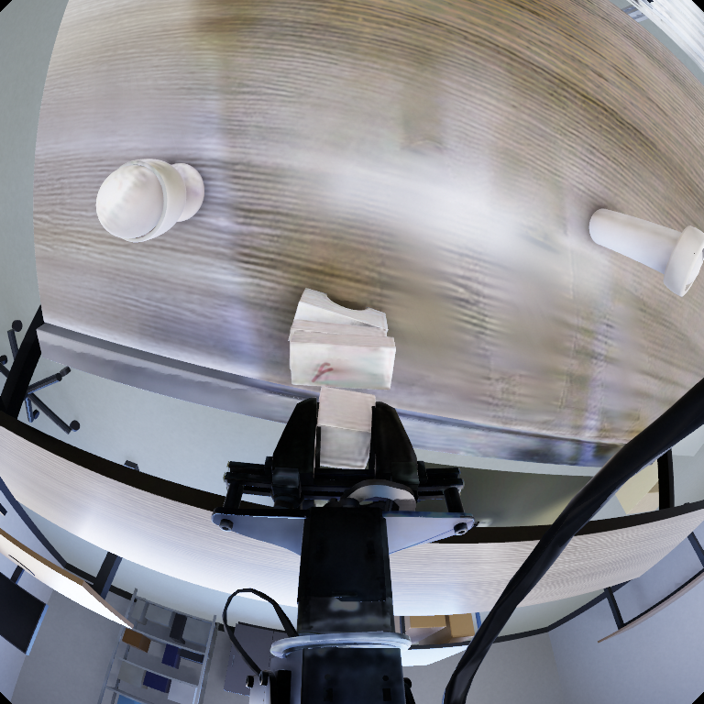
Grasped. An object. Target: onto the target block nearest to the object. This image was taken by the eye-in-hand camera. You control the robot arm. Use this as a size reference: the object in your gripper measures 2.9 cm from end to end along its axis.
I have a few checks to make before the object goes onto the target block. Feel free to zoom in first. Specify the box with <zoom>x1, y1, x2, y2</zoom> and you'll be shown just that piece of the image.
<zoom>220, 300, 430, 510</zoom>
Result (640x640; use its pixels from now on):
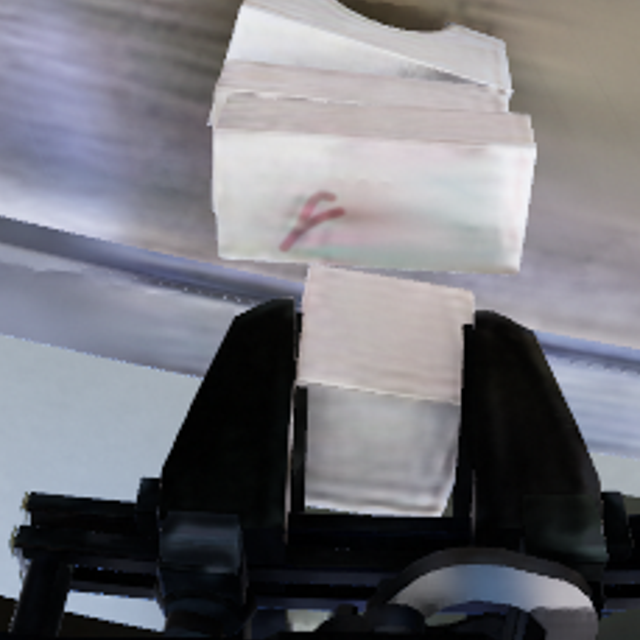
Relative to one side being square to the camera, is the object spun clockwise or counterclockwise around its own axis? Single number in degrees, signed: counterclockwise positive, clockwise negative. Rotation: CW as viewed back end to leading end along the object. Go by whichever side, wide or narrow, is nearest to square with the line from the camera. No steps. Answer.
-10
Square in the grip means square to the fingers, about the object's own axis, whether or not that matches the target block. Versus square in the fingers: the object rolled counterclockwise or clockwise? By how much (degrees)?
clockwise, 9°
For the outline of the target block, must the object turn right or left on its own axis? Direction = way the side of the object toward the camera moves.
left
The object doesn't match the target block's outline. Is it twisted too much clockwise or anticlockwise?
clockwise
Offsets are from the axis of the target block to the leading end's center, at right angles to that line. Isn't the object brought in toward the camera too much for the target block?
No
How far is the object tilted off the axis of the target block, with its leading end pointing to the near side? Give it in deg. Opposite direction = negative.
1
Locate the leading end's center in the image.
[375, 337]
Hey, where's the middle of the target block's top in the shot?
[370, 207]
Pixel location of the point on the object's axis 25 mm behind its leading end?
[373, 438]
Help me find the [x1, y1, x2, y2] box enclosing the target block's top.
[211, 129, 537, 278]
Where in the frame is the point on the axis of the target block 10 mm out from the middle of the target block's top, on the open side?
[368, 236]
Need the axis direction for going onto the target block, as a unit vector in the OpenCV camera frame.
[0.02, -0.49, 0.87]
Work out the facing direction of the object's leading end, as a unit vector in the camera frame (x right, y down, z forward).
[-0.01, -0.51, 0.86]
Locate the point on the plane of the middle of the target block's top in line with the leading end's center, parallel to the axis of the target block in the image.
[380, 264]
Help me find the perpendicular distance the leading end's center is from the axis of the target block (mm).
13.2 mm
